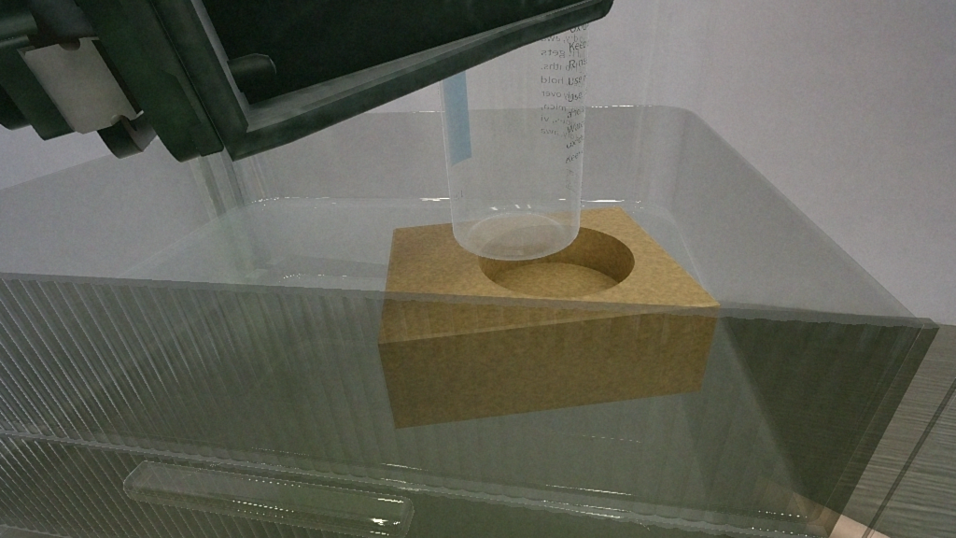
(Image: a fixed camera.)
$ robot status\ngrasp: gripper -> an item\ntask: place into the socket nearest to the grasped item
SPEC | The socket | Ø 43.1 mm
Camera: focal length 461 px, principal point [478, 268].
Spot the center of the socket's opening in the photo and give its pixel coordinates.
[554, 255]
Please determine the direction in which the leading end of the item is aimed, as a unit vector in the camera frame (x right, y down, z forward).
[0.06, 0.86, 0.50]
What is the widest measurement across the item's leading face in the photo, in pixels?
122
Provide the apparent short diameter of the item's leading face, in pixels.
54
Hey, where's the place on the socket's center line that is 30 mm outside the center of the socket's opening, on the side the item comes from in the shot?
[556, 149]
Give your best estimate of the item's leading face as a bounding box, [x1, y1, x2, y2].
[455, 209, 577, 263]
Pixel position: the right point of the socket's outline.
[633, 255]
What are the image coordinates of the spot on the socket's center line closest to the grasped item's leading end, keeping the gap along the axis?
[554, 249]
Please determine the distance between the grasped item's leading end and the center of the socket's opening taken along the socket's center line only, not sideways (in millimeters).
1.9
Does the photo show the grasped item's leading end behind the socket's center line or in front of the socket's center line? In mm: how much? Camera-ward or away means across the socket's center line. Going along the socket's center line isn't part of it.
10.9 mm behind
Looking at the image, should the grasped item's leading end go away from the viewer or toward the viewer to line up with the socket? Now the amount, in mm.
10.9 mm toward
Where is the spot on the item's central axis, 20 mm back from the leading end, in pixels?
[513, 169]
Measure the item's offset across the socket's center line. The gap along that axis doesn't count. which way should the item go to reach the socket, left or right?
right
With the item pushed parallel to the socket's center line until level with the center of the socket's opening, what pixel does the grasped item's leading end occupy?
[515, 239]
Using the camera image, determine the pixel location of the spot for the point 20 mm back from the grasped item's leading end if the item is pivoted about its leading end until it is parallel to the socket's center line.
[514, 169]
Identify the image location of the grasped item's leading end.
[515, 233]
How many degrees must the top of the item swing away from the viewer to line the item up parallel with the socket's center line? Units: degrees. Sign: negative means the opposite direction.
1
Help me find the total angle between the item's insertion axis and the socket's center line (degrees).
1
